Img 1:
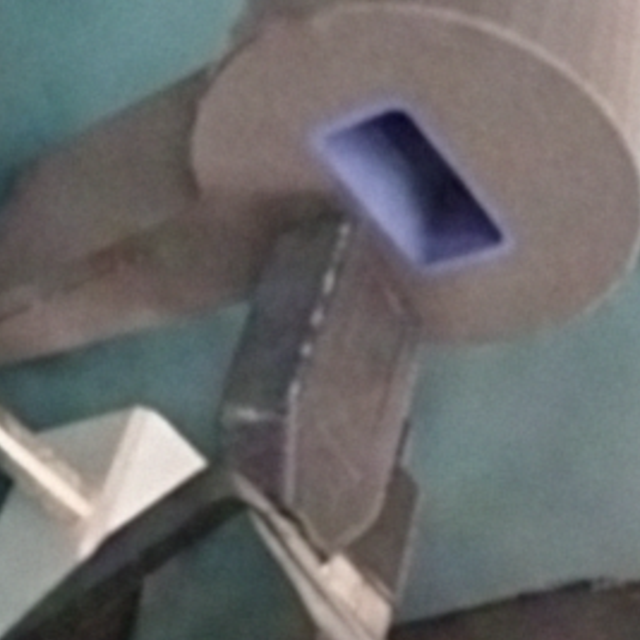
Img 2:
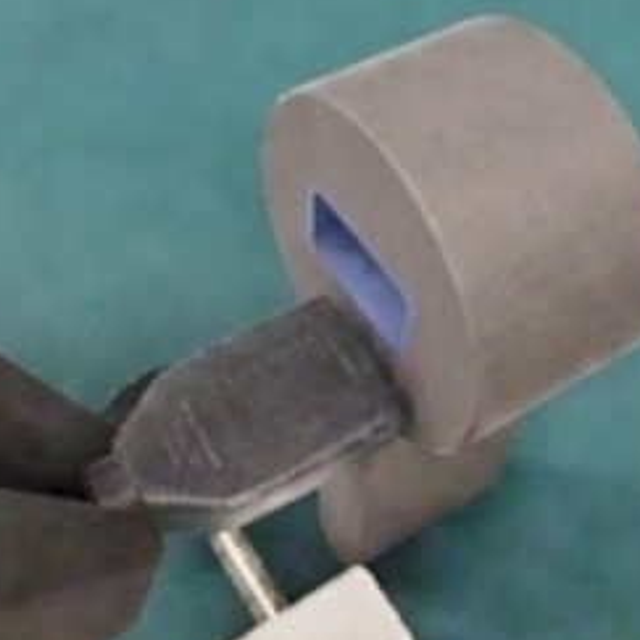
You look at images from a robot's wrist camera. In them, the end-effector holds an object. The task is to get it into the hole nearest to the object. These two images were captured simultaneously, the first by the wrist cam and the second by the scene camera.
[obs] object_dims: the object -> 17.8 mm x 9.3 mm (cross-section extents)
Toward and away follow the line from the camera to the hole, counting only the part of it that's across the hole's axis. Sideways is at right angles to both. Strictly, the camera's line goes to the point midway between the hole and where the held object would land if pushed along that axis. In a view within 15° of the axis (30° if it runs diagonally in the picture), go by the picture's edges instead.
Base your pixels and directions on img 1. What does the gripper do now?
Twist the object 9.5° counterclockwise, as seen from its back end. Shift the object 3 mm right and 11 mm to the near side. Then guide it straight in.
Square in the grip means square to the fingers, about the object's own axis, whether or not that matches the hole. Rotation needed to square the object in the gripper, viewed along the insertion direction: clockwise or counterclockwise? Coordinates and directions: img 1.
Counterclockwise
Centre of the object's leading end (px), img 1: [354, 273]
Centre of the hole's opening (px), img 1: [411, 191]
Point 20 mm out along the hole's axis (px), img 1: [369, 354]
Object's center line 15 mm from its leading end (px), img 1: [317, 393]
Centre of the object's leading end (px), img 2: [362, 365]
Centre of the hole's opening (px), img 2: [356, 270]
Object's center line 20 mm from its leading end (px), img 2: [214, 442]
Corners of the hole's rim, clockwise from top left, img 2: [314, 186], [408, 298], [400, 358], [310, 245]
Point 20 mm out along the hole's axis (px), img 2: [207, 342]
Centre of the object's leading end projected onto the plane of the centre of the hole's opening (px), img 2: [377, 357]
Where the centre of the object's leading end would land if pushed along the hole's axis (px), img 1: [358, 257]
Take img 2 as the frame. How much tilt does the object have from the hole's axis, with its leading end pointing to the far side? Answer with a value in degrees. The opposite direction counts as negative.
-1.0
